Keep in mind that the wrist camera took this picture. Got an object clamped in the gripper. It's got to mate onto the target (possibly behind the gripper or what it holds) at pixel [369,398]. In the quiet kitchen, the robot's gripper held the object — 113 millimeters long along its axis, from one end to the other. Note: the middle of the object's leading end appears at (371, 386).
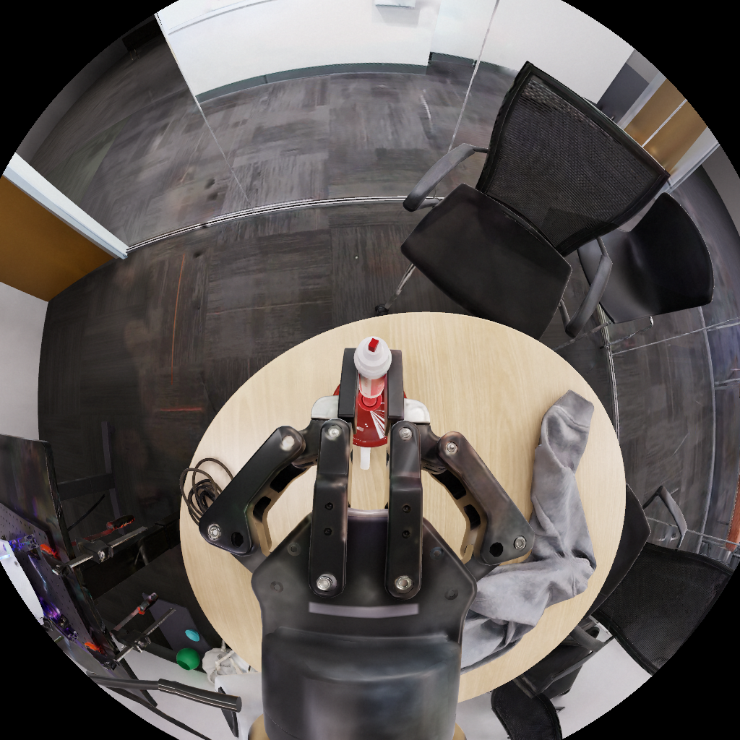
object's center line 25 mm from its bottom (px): (371, 381)
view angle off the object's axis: 8.3°
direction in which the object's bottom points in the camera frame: [0.00, 0.20, 0.98]
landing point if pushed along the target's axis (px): (371, 386)
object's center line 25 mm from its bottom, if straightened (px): (371, 383)
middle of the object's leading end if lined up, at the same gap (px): (369, 398)
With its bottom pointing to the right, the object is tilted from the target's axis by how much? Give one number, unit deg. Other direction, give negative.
0.6
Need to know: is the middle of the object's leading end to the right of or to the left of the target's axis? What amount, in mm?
1 mm right
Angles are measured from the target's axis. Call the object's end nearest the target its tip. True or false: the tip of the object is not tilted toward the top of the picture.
True
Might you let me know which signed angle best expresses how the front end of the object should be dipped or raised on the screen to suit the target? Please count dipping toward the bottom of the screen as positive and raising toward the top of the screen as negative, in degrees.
-3.5°
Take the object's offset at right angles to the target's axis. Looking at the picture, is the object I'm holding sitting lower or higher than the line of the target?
higher
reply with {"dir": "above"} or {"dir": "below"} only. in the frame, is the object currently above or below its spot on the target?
{"dir": "above"}
